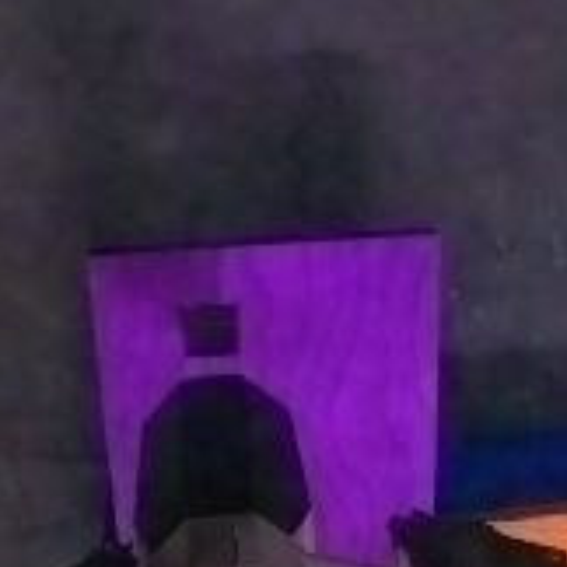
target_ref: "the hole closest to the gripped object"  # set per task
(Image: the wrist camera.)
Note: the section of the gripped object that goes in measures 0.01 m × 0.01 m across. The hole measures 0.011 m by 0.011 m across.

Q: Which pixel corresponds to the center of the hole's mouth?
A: [211, 331]
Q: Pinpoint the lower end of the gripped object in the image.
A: [215, 390]
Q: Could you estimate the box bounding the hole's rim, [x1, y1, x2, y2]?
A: [181, 302, 241, 358]
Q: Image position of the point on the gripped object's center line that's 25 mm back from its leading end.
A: [218, 447]
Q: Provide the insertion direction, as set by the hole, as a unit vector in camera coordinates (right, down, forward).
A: [-0.06, -0.35, 0.93]
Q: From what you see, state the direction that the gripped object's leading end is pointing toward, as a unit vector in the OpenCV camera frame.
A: [-0.05, -0.34, 0.94]
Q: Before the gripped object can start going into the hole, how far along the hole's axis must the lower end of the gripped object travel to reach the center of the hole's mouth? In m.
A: 0.0165 m
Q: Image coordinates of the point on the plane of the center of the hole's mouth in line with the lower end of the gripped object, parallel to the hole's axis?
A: [212, 358]
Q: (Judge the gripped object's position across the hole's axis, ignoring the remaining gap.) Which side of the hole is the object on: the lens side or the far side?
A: the far side
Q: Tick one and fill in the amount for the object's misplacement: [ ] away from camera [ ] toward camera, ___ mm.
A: Away from camera, 6.3 mm
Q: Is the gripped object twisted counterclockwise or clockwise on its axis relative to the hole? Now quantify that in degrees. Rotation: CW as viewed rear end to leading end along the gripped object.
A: 2 deg counterclockwise
